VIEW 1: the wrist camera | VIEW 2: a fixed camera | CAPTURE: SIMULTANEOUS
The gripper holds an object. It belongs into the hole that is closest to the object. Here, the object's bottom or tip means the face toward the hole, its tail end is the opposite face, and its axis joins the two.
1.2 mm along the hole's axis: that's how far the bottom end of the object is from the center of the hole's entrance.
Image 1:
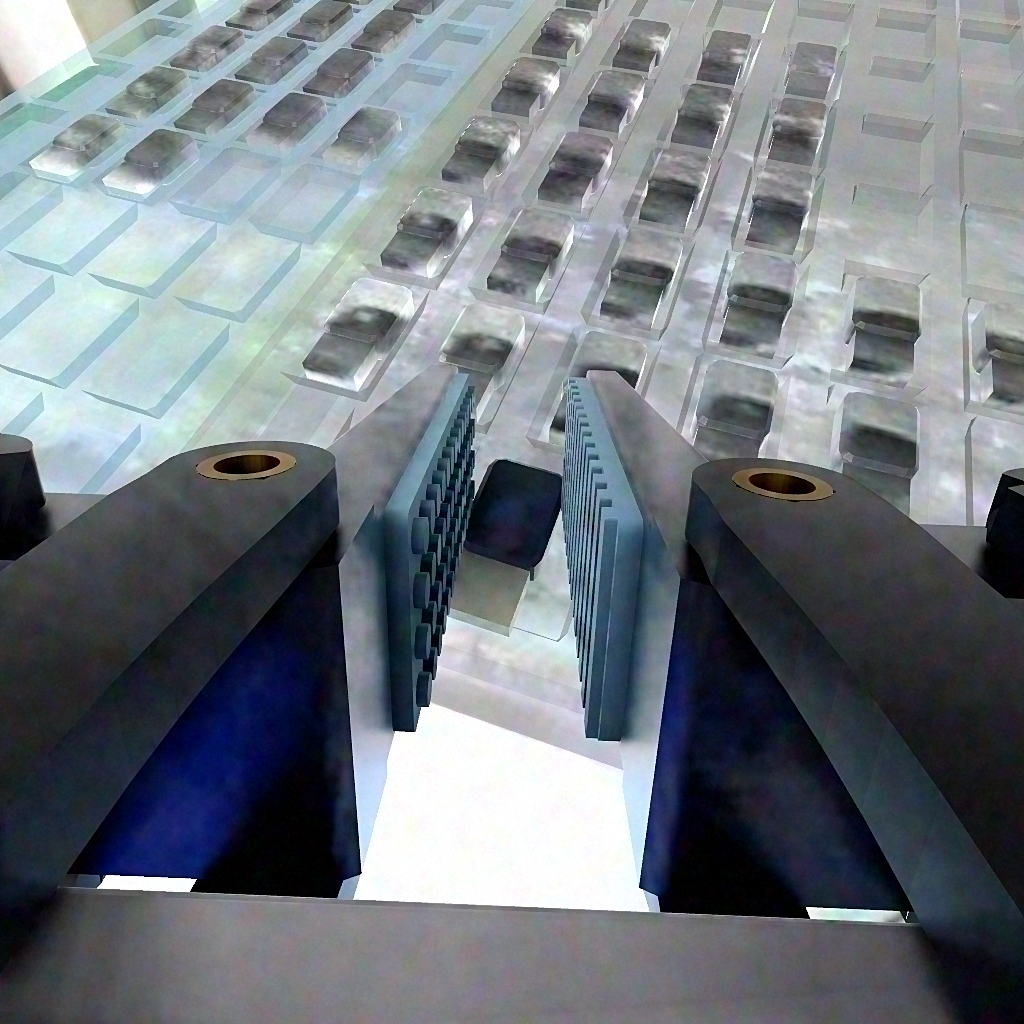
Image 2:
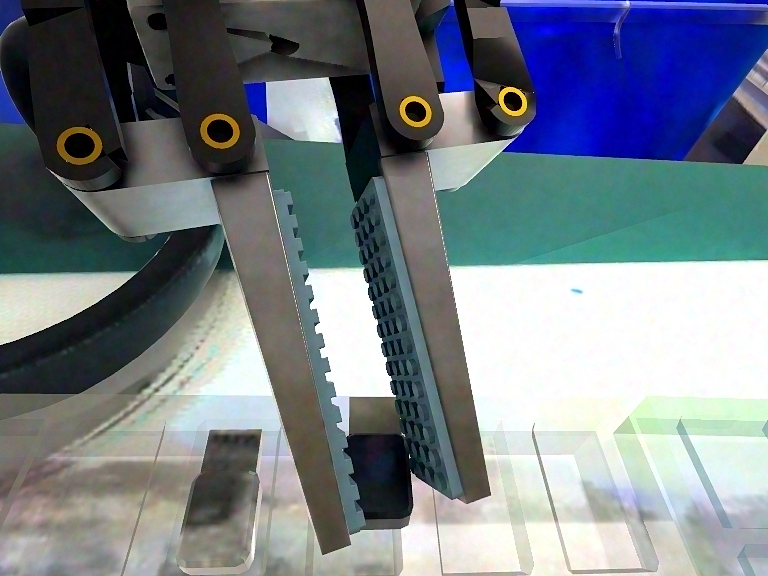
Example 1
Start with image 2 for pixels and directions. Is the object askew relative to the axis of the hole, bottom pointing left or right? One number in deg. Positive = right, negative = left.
+1.9
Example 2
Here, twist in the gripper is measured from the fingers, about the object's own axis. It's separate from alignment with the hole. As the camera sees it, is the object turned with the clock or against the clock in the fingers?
with
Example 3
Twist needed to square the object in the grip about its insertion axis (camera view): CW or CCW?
CCW
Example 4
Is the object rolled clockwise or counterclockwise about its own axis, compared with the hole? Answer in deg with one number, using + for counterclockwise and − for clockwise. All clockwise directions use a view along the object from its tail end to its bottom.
-0.2
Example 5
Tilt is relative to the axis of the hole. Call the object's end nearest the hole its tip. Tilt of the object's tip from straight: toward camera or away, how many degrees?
Toward, 3.6°
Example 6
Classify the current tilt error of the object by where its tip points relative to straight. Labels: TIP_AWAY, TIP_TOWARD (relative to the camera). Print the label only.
TIP_TOWARD
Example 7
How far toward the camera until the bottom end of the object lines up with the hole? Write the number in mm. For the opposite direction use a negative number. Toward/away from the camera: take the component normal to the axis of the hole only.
+5.9
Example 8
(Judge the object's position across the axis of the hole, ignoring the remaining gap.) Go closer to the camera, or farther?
Closer.
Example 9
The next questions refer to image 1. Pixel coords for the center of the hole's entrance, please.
(539,538)
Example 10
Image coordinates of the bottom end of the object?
(504,552)
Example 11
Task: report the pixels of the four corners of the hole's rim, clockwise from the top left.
(518,451), (618,478), (564,642), (450,606)
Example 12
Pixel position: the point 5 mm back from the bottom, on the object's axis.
(504,539)
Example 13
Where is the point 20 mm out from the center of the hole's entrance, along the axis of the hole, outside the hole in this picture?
(543,469)
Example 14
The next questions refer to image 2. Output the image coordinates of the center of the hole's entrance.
(354,491)
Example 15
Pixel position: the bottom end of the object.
(374,465)
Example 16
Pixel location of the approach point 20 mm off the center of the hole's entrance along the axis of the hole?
(358,450)
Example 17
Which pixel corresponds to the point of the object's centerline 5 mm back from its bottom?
(375,454)
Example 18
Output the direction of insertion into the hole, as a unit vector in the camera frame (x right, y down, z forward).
[-0.08, 0.69, 0.72]
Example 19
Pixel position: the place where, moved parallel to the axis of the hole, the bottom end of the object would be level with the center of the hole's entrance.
(374,467)
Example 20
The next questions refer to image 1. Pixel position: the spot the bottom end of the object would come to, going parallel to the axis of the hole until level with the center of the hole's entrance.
(504,556)
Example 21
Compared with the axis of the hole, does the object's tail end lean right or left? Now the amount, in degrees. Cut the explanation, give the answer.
0.1 degrees right
